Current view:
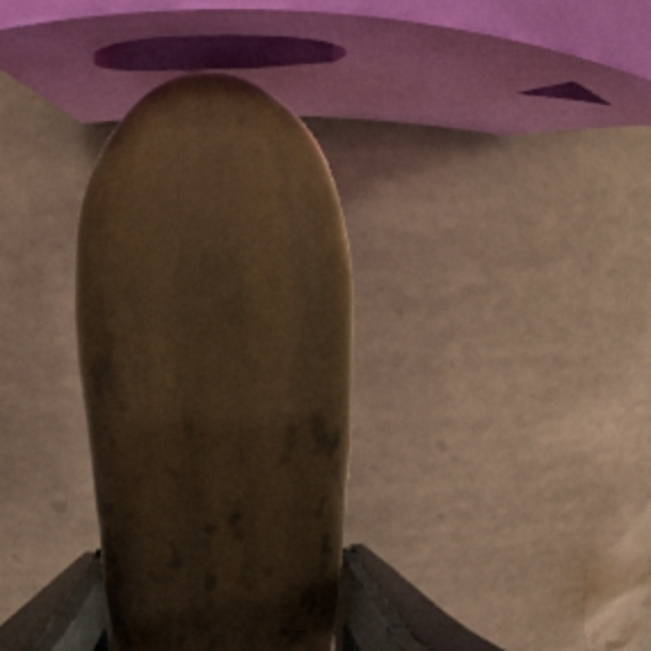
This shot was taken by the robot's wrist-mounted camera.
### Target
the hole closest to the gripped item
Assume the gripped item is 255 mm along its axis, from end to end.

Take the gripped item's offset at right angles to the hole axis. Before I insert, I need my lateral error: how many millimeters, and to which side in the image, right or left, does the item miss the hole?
2 mm, left

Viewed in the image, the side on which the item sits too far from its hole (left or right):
Left

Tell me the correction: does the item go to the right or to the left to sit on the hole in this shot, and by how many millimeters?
To the right, 2 millimeters

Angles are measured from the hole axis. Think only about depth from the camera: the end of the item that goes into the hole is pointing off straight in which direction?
Away from the camera

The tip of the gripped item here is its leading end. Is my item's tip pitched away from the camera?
Yes.
